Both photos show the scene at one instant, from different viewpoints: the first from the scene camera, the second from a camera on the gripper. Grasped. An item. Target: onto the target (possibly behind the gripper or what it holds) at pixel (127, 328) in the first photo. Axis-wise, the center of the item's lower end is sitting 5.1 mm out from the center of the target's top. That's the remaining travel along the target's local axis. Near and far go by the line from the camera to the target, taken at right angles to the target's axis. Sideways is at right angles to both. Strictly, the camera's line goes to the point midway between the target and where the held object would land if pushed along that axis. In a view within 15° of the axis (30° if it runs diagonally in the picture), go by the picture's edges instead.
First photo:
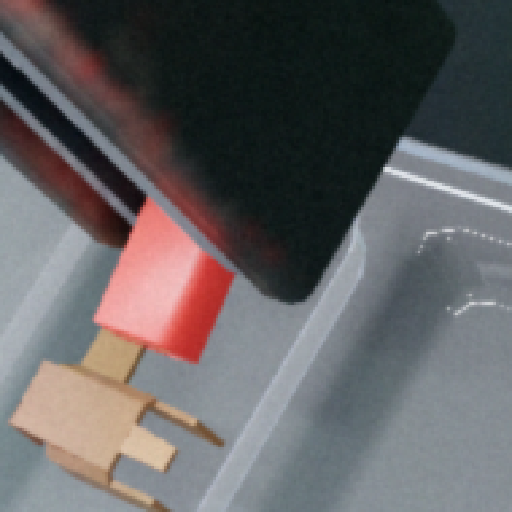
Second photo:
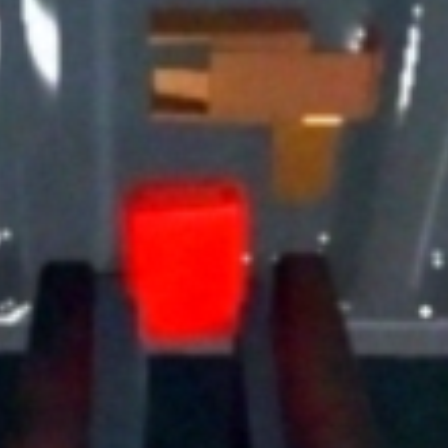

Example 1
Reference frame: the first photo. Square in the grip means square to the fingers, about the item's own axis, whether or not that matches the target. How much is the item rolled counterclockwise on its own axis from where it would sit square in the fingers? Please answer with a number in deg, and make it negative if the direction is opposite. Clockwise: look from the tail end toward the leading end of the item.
0

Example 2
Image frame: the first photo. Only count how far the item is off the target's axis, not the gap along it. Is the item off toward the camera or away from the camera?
toward the camera

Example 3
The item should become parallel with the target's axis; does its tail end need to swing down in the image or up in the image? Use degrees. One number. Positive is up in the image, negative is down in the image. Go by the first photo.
+7

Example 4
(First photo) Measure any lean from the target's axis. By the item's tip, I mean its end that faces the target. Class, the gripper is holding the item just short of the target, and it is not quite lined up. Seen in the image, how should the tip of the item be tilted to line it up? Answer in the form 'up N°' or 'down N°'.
down 7°

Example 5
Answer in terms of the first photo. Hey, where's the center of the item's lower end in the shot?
[196, 281]

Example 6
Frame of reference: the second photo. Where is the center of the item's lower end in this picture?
[184, 245]

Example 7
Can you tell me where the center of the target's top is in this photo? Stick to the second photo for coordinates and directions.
[302, 159]

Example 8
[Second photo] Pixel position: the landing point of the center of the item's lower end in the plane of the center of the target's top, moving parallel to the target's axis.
[183, 200]

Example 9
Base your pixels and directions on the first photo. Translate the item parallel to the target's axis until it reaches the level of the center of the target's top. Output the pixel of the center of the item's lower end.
[236, 315]

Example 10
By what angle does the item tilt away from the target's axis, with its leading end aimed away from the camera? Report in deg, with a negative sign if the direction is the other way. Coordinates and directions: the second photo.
+7

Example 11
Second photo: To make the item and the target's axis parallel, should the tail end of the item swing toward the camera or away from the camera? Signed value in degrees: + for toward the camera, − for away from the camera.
-7

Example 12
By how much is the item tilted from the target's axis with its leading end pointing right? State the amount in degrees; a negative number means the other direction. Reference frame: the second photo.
-1
